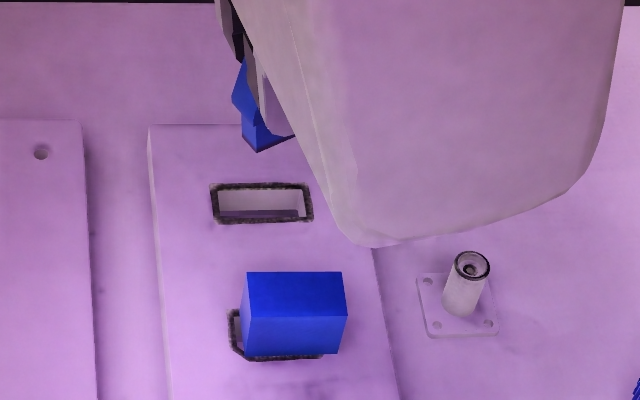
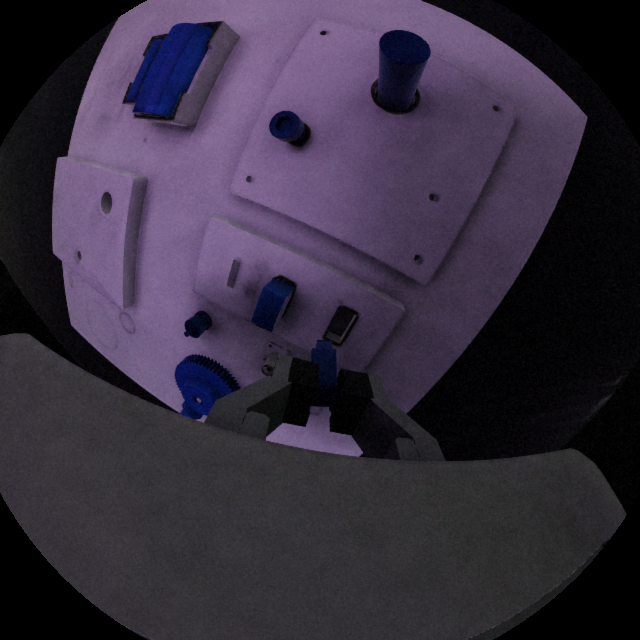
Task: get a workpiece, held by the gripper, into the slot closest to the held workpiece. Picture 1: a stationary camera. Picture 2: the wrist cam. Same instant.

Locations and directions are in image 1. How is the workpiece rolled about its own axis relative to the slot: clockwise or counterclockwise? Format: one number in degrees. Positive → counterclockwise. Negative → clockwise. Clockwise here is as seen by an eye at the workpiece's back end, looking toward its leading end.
+24.1
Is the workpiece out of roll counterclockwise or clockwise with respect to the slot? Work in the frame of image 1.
counterclockwise
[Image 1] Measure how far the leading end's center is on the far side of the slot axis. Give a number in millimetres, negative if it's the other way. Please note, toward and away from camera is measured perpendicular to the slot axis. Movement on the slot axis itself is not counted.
-3.0
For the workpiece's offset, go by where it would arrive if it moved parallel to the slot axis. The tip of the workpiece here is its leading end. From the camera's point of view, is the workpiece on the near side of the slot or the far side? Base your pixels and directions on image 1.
The near side.
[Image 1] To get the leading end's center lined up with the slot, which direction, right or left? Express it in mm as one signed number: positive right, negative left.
-1.9
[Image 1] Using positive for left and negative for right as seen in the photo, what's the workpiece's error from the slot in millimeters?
-1.9 mm
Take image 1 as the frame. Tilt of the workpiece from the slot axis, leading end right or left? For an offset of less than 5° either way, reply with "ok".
right
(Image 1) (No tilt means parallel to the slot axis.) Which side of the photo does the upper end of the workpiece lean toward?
The left.
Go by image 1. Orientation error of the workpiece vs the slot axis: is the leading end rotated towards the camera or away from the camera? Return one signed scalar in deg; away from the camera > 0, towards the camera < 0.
-4.5
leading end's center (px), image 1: (284, 130)
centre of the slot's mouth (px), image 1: (262, 202)
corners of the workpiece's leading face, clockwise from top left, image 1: (241, 137), (310, 107), (326, 123), (256, 154)
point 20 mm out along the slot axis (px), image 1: (272, 148)
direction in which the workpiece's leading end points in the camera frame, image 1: [0.01, 0.69, 0.72]
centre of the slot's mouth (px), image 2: (340, 326)
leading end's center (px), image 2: (324, 358)
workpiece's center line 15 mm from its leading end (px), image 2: (323, 378)
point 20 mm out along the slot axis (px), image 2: (335, 347)
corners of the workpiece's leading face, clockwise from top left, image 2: (316, 339), (332, 339), (330, 375), (316, 374)
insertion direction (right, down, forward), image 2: [0.19, -0.44, 0.88]
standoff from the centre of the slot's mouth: 30.2 mm
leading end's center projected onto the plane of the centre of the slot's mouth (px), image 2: (334, 325)
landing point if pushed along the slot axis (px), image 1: (268, 214)
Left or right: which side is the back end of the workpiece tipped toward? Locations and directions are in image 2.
Right
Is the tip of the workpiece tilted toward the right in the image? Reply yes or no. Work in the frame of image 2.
no
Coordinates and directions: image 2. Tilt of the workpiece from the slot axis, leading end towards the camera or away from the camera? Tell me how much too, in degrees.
6.5° away
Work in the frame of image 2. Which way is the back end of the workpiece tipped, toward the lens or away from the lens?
Toward the lens
